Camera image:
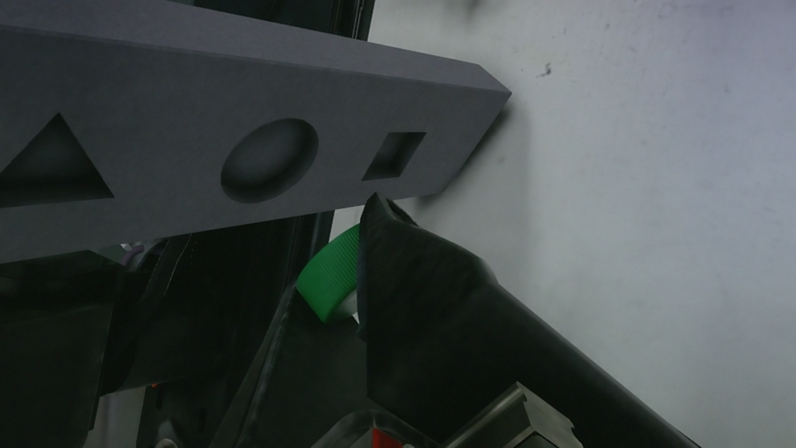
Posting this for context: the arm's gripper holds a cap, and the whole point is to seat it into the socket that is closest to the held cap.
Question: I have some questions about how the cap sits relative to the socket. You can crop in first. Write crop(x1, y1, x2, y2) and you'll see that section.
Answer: crop(150, 50, 450, 350)
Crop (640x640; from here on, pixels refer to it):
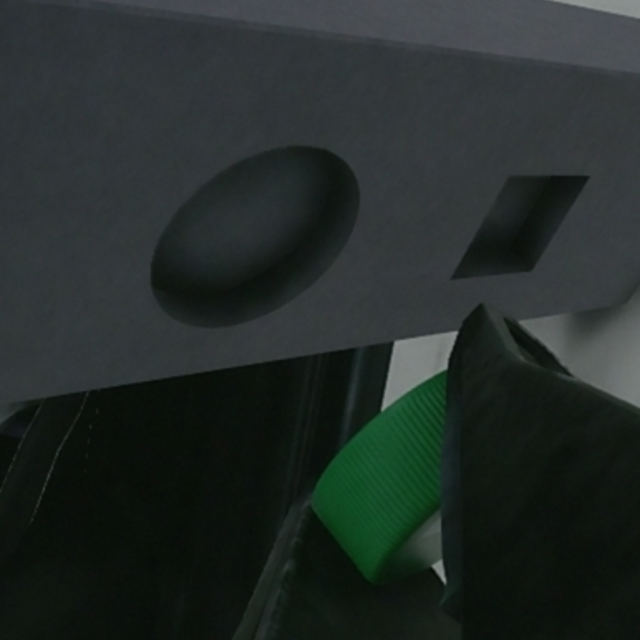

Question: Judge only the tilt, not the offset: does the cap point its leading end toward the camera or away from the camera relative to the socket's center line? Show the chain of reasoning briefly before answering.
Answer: If it were straight, the cap would be seen about 66° from end-on
It's seen about 73° from end-on
Its tail end leans 73 - 66 = 7° away from the camera, so its leading end points toward the camera
Answer: toward

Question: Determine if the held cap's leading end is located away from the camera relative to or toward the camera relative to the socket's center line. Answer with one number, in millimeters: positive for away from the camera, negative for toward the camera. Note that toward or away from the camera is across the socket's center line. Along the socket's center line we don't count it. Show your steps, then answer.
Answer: Leading end at (410, 436), socket at (260, 241)
Gap along the axis ≈ 41.2 mm
Pushed straight in, it lands at (244, 229)
Its miss has a component of 19.8 px toward the camera
Scale that way ≈ 4.39 px/mm
Offset = 19.8 / 4.39 = 4.5 mm
Answer: -4.5
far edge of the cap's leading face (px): (429, 460)
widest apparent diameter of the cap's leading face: 238 px
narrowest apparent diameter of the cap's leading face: 69 px
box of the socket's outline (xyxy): [150, 145, 359, 327]
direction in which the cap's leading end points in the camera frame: [-0.63, -0.73, 0.27]
